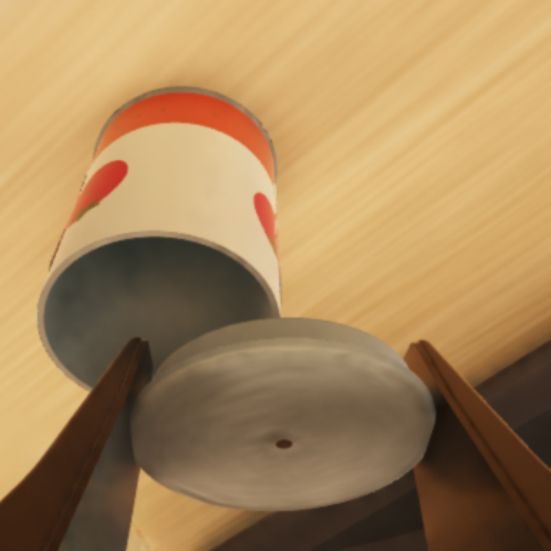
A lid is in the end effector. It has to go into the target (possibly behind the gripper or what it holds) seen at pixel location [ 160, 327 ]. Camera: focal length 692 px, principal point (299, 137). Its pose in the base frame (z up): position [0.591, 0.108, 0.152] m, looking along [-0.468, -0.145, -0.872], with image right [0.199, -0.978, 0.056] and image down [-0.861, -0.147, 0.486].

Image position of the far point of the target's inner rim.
(160, 406)
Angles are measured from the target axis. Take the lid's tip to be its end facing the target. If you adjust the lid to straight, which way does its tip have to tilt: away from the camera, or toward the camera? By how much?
Away from the camera, 9 degrees
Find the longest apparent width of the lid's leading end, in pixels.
265 px
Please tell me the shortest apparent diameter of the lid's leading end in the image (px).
147 px
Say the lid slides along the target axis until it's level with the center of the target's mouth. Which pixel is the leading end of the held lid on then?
(278, 307)
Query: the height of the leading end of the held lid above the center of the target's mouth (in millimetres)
20.5 mm
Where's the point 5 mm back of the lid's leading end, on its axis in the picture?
(283, 428)
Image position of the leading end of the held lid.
(282, 398)
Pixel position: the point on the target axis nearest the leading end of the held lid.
(145, 422)
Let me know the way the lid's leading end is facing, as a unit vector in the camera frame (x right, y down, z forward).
[-0.05, -0.62, 0.79]
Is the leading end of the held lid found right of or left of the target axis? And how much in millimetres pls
right, 21.2 mm
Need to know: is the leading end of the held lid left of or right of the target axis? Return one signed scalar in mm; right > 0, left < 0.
21.2
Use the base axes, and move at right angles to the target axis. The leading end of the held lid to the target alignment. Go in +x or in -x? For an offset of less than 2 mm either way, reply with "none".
-x
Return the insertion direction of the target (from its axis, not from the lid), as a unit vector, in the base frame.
[0.00, 0.00, -1.00]
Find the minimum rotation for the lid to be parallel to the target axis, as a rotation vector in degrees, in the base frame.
[-1, 9, 0]
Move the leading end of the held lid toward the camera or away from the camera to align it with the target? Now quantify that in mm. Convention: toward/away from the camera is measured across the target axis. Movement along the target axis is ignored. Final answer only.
away, 6.2 mm
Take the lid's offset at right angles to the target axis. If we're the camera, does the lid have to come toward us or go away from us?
away from us
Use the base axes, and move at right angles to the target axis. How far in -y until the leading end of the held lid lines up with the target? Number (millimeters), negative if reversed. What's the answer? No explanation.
-20.5
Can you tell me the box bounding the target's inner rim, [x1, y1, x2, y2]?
[43, 236, 274, 405]
